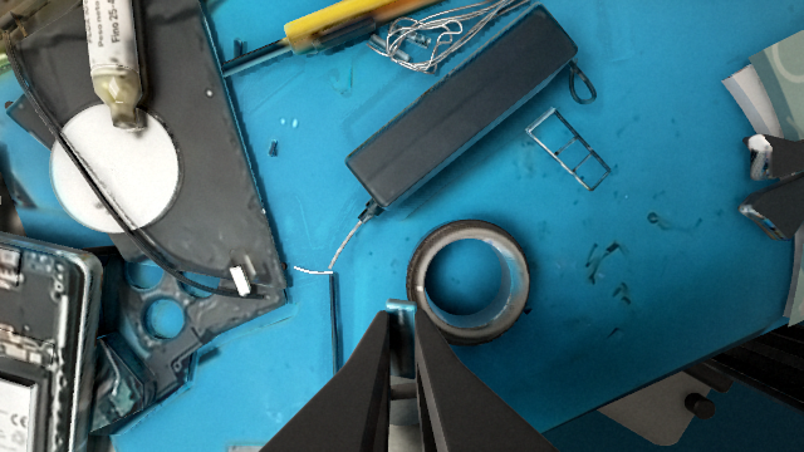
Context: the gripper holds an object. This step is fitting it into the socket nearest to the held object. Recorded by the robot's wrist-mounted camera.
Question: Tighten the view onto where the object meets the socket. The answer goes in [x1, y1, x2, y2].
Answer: [310, 290, 460, 440]
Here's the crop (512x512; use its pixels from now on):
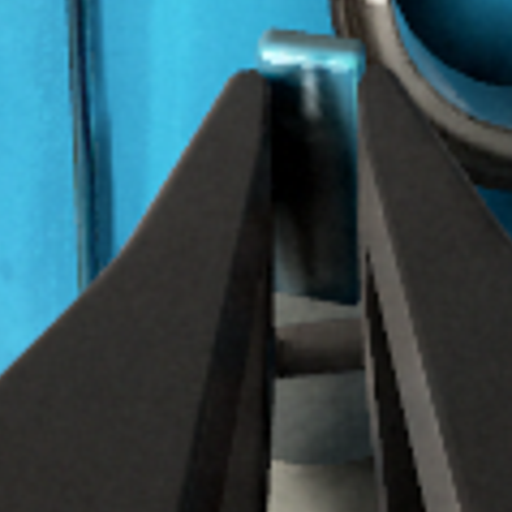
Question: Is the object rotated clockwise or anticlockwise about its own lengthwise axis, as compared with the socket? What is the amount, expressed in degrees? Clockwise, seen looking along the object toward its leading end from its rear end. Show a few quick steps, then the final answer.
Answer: Across its leading end, its midline runs from (270, 278) to (365, 296)
Matched to the socket, that would run from (269, 290) to (366, 285)
So it's rolled about 17° clockwise
Answer: 17 degrees clockwise
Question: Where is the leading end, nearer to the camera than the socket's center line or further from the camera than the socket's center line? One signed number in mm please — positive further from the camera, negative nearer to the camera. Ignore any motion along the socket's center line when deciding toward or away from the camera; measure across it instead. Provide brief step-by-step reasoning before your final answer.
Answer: Leading end at (317, 287), socket at (326, 347)
Gap along the axis ≈ 5.5 mm
Pushed straight in, it lands at (324, 330)
Its miss has a component of 17.0 px further from the camera
Scale that way ≈ 8.25 px/mm
Offset = 17.0 / 8.25 = 2.1 mm
Answer: 2.1
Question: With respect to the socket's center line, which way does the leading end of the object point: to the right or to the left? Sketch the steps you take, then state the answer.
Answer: Leading end at (317, 287)
20 mm back along its center line: (312, 125)
If it were straight, that would be at (291, 118)
The difference has a component of 20.0 px to the right
At about 11.28 px/mm, that's 20.0 / 11.28 = 1.8 mm
Its rear end leans asin(1.8 / 20) = 5° that way, so its leading end points to the left
Answer: Left
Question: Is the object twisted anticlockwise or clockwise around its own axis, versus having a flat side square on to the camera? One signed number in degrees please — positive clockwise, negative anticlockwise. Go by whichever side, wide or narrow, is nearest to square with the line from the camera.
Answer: 16
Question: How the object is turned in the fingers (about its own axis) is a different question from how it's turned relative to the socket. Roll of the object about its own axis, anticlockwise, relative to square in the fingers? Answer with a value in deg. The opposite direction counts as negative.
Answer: -15
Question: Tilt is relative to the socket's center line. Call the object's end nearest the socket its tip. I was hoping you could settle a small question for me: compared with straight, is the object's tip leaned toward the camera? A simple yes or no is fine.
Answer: No
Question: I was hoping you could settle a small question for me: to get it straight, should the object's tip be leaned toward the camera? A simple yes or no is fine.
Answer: Yes
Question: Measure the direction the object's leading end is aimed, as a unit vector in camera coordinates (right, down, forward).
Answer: [0.02, 0.90, 0.45]
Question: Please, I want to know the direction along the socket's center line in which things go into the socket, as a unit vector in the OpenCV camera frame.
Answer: [0.12, 0.91, 0.39]
